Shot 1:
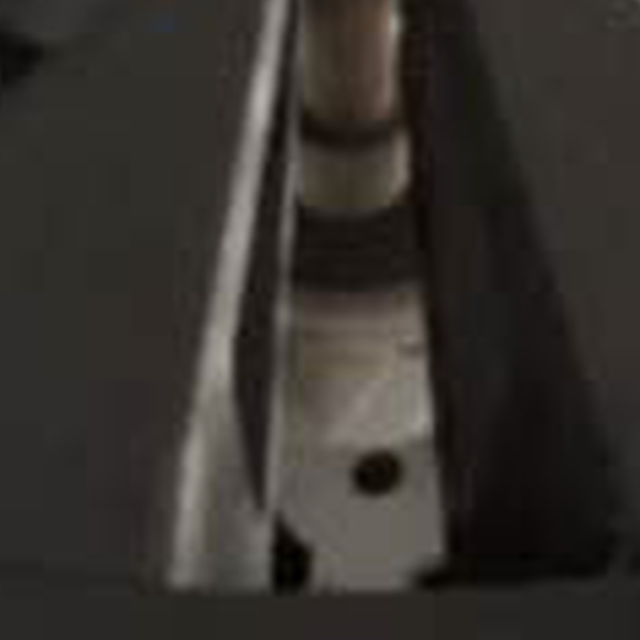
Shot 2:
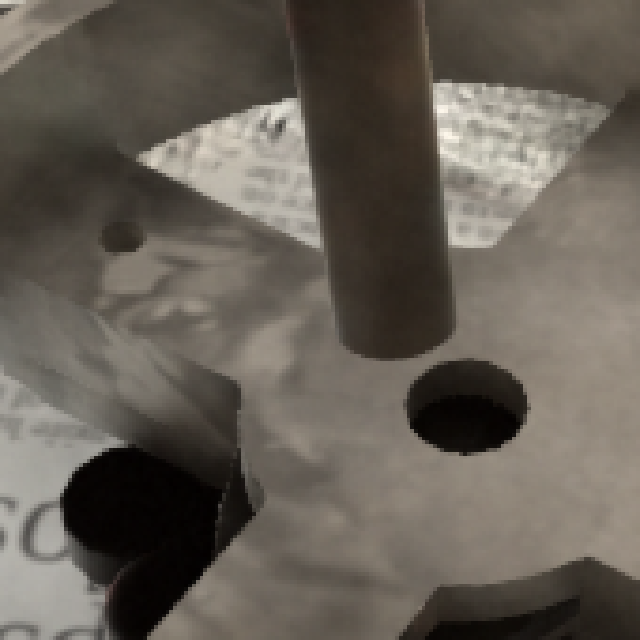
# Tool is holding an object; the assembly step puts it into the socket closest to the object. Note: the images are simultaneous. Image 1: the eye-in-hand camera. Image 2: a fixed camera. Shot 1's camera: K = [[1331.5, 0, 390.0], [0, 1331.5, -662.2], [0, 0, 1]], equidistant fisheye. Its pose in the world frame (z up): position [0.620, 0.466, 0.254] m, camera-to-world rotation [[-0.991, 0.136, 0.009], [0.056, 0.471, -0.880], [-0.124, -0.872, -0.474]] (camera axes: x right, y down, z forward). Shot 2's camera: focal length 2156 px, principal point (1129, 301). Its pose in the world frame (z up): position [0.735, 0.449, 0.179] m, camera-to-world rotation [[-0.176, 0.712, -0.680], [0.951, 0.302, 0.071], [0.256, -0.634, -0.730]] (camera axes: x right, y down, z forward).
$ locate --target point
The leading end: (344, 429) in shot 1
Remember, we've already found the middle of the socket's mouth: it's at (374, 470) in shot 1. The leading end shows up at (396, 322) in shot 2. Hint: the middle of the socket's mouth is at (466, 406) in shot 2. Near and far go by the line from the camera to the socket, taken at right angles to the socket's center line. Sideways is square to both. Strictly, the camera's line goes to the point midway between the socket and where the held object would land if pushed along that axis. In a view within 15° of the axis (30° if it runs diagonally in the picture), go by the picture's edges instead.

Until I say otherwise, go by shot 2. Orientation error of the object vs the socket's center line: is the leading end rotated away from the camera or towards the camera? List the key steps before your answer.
If it were straight, the object would be seen about 39° from end-on
It's seen about 51° from end-on
Its upper end leans 51 - 39 = 12° away from the camera, so its leading end points towards the camera
So: Towards

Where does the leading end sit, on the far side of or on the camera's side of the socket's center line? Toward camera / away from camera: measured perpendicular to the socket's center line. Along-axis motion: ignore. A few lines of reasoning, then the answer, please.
Shot 2: leading end at (396, 322), socket at (466, 406)
Shot 1: leading end at (344, 429), socket at (374, 470)
Let g be the gap along the axis, d the offset away from shot 2's camera, and s the offset to the right in shot 2
s ≈ -4.8 mm
In shot 2 it looks 5.4 mm out along the axis: 0.6 g + 0.8 d + 0.02 s = 5.4
In shot 1 it looks -0.3 mm across the axis (right is positive): 0.99 d - 0.12 s = -0.3
Solving: g = 10.3 mm, d = -0.9 mm
So: Camera's side

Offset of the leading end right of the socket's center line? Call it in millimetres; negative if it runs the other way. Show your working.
Leading end at (396, 322), socket at (466, 406)
Gap along the axis ≈ 10.2 mm
Pushed straight in, it lands at (395, 414)
Its miss has a component of 71.0 px left
Scale that way ≈ 14.9 px/mm
Offset = 71.0 / 14.9 = 4.8 mm
So: -4.8

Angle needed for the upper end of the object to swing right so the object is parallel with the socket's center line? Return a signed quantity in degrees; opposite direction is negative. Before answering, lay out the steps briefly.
Leading end at (396, 322)
20 mm back along its center line: (363, 67)
If it were straight, that would be at (399, 113)
The difference has a component of 39.3 px left
At about 17.55 px/mm, that's 39.3 / 17.55 = 2.2 mm
Its upper end leans asin(2.2 / 20) = 6° that way, so its leading end points right
So: 6
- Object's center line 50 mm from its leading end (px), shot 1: (346, 248)
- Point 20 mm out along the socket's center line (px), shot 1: (353, 439)
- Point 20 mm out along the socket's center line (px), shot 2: (476, 219)
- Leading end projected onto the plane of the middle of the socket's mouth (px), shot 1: (355, 445)

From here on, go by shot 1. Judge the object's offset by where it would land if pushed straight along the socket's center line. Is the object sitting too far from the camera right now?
Yes

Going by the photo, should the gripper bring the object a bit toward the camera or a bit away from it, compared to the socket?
A bit toward the camera, 4.8 mm.
